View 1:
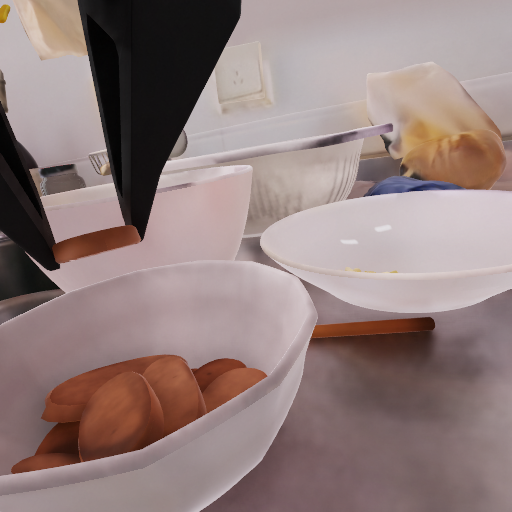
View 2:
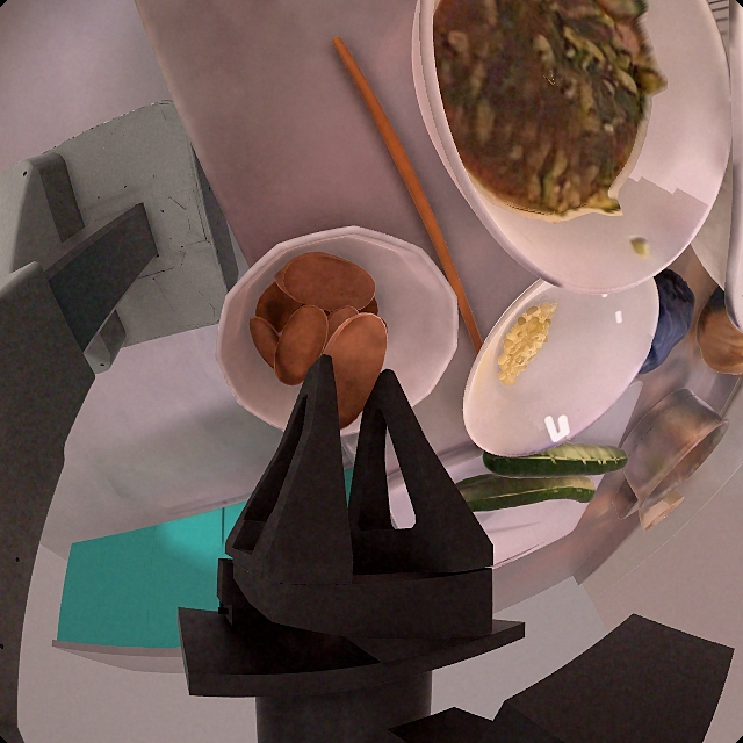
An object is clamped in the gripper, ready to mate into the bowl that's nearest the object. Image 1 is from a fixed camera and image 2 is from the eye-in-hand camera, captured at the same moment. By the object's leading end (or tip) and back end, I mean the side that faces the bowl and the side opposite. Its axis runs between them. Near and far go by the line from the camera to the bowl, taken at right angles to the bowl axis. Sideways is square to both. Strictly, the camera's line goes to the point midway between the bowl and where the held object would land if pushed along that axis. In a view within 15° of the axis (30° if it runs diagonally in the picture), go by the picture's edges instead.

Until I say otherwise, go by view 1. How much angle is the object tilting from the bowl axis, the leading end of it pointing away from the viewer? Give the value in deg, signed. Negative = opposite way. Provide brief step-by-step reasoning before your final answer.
If it were straight, the object would be seen about 78° from end-on
It's seen about 90° from end-on
Its back end leans 90 - 78 = 12° away from the viewer, so its leading end points toward the viewer
Final answer: -12
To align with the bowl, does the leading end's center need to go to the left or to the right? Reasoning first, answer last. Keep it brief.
Leading end at (99, 253), bowl at (138, 319)
Gap along the axis ≈ 24.0 mm
Pushed straight in, it lands at (119, 320)
Its miss has a component of 18.5 px to the left
Scale that way ≈ 3.24 px/mm
Offset = 18.5 / 3.24 = 5.7 mm
Final answer: Right
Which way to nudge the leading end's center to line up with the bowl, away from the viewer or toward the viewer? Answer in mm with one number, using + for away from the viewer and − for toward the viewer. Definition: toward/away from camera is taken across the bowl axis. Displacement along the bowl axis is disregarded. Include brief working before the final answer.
View 1: leading end at (99, 253), bowl at (138, 319)
View 2: leading end at (344, 375), bowl at (343, 352)
Let g be the gap along the axis, d the offset away from view 1's camera, and s the offset to the right in view 1
s ≈ -5.7 mm
In view 1 it looks 23.5 mm out along the axis: 0.92 g + 0.4 d + 0.01 s = 23.5
In view 2 it looks 8.8 mm out along the axis: 0.59 g - 0.61 d + 0.52 s = 8.8
Solving: g = 23.9 mm, d = 3.9 mm
Final answer: -3.9
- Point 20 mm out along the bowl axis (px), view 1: (122, 263)
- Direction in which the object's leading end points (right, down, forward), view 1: [0.25, 0.96, 0.12]
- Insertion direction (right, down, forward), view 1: [0.15, 0.94, 0.30]
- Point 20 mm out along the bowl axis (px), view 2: (351, 380)
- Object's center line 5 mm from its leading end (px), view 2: (348, 381)
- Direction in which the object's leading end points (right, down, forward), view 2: [-0.31, -0.43, 0.85]
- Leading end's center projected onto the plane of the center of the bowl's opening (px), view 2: (335, 342)
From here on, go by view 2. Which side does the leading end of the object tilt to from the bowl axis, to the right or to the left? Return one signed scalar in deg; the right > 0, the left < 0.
-7
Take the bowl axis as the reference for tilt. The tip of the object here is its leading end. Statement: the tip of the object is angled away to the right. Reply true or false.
false
